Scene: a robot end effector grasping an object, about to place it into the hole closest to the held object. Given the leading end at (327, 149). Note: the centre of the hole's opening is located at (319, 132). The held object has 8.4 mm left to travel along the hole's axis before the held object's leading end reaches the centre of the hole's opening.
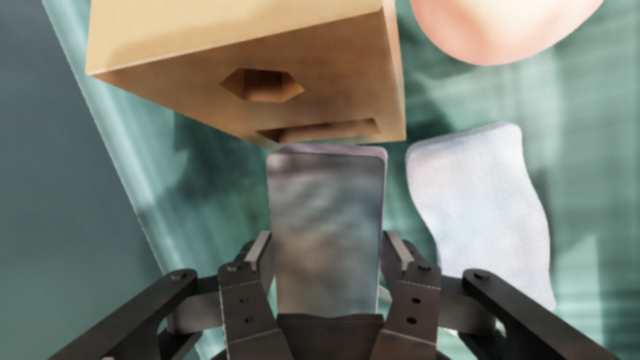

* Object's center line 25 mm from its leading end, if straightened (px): (328, 204)
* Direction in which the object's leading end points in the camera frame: [-0.01, -0.94, -0.33]
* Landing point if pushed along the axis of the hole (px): (327, 131)
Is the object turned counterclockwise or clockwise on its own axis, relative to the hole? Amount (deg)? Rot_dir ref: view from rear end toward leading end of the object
3 degrees clockwise
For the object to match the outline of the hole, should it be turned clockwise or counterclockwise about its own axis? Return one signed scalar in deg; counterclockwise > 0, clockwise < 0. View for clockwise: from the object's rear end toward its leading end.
3
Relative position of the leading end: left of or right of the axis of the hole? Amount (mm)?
4.0 mm right
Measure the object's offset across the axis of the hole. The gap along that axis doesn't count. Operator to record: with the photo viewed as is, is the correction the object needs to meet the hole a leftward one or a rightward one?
Leftward
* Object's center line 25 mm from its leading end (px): (328, 200)
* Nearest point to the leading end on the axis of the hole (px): (319, 150)
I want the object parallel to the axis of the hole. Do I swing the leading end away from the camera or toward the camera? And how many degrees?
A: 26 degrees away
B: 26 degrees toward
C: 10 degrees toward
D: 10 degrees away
A
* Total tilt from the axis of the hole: 26 degrees
